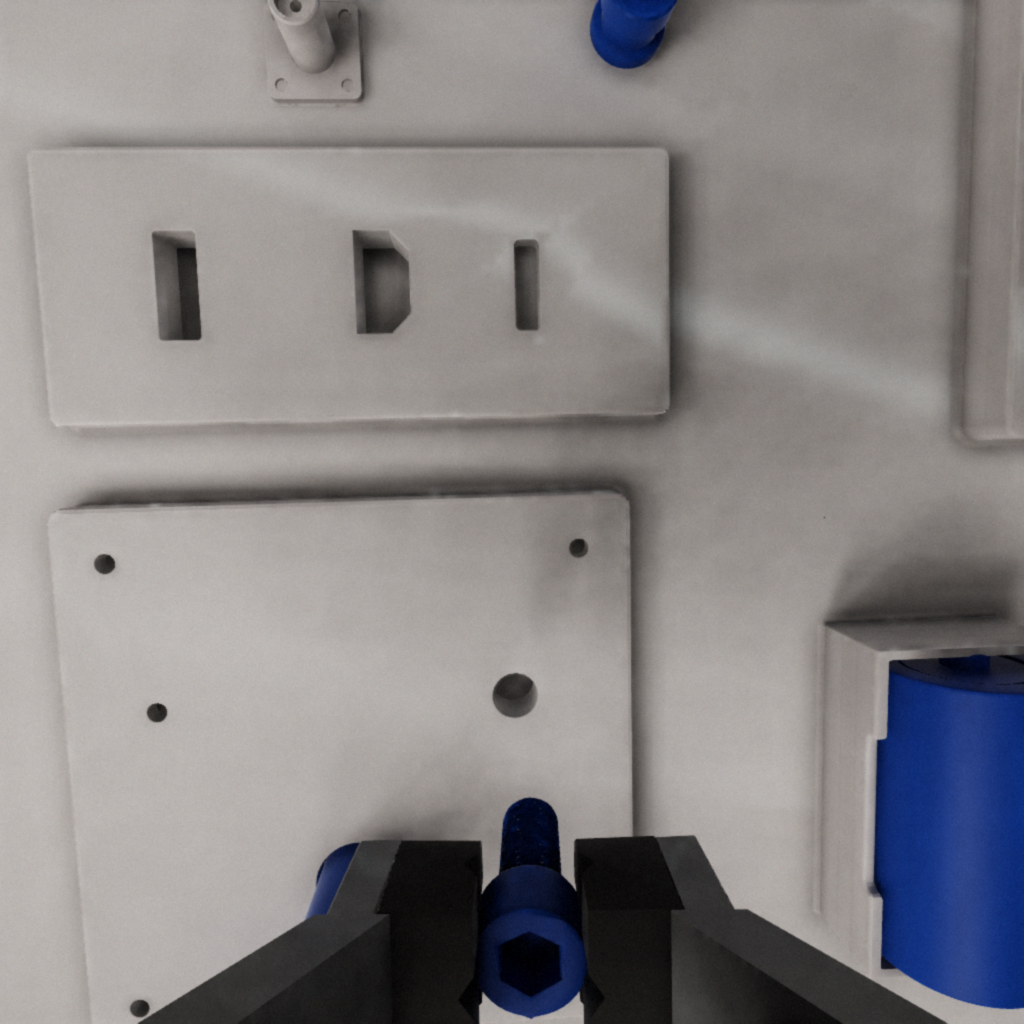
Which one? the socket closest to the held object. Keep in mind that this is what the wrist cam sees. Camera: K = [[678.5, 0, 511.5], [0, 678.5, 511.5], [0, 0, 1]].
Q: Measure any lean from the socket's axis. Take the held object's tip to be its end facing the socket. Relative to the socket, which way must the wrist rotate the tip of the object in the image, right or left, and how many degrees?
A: Left, 5 degrees
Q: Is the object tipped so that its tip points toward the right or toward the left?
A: Its tip points toward the right.
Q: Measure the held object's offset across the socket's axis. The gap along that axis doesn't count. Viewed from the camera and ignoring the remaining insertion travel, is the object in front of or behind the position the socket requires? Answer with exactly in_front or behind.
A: behind
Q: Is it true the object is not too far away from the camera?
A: No
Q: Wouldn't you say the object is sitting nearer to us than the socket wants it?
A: No
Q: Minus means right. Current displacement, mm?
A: 1.0 mm
